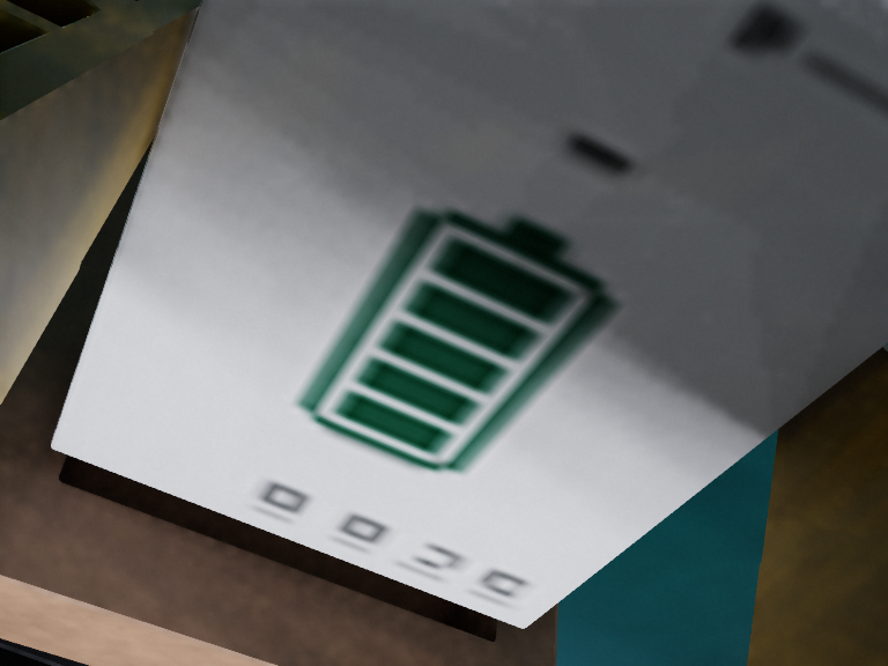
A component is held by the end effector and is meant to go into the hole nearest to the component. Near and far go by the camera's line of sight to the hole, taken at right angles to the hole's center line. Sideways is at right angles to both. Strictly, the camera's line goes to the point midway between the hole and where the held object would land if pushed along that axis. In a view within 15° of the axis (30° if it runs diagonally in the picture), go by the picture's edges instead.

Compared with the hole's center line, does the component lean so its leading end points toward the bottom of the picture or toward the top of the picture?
Down

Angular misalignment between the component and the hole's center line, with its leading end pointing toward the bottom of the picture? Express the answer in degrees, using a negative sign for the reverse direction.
8.9

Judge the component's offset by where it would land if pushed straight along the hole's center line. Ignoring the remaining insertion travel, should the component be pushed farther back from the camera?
Yes.

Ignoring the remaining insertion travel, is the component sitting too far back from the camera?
No.

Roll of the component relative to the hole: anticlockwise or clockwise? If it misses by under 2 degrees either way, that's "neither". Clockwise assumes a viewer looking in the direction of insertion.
Clockwise

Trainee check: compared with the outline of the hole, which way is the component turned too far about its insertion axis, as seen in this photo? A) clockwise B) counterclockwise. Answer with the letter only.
A

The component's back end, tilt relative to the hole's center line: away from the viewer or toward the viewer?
Toward

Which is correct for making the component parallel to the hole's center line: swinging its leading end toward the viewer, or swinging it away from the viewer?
Toward
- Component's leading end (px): [309, 510]
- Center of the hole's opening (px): [304, 529]
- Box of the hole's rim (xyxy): [57, 399, 501, 643]
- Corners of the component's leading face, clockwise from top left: [82, 381], [531, 561], [524, 631], [47, 449]
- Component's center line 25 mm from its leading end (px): [371, 426]
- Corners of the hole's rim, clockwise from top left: [88, 399], [501, 567], [495, 643], [57, 480]
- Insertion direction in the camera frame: [-0.55, 0.48, 0.68]
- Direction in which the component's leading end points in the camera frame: [-0.44, 0.58, 0.69]
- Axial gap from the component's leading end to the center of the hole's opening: 10.5 mm
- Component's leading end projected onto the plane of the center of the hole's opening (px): [279, 533]
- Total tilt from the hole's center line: 9.1 degrees
